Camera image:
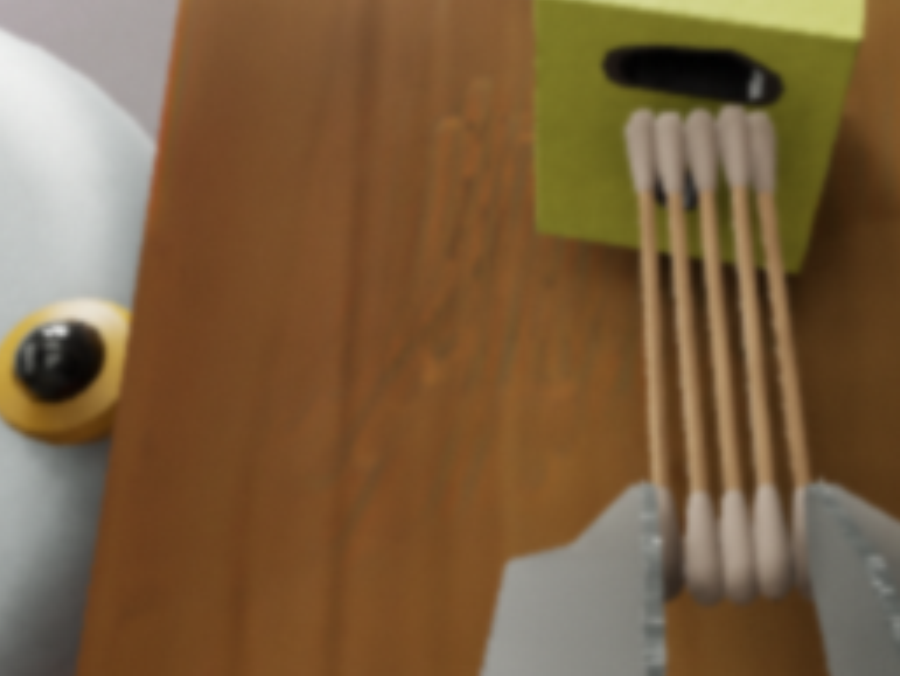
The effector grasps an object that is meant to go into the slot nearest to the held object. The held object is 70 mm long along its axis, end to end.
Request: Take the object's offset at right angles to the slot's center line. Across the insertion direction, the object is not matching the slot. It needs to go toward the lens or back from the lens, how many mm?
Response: Toward the lens, 1.2 mm.
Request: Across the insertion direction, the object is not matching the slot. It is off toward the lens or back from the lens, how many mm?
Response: Back from the lens, 1.2 mm.
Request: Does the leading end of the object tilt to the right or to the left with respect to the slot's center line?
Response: left
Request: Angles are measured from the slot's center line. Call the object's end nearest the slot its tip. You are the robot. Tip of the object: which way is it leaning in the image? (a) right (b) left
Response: b
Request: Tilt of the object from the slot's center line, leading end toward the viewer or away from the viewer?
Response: toward
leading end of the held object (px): (698, 109)
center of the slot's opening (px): (692, 70)
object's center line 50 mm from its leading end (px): (726, 443)
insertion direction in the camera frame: [0.18, -0.79, 0.59]
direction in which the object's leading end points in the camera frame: [-0.03, -0.92, 0.39]
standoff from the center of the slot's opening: 6.6 mm
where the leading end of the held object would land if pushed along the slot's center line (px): (704, 80)
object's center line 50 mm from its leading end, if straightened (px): (640, 384)
